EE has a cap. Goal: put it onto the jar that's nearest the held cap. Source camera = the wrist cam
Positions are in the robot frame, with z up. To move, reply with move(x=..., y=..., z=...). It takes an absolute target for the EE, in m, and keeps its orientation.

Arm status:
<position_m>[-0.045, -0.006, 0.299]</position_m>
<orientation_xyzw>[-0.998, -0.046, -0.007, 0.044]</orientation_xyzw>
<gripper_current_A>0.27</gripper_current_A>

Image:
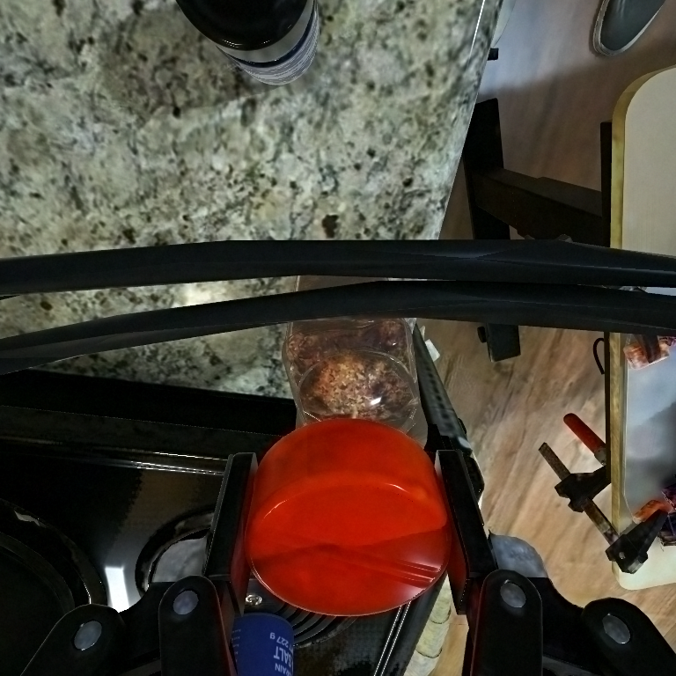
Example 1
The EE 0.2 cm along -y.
move(x=-0.045, y=-0.008, z=0.299)
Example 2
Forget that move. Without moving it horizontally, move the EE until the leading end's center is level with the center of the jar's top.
move(x=-0.045, y=-0.006, z=0.268)
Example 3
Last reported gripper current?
0.27 A
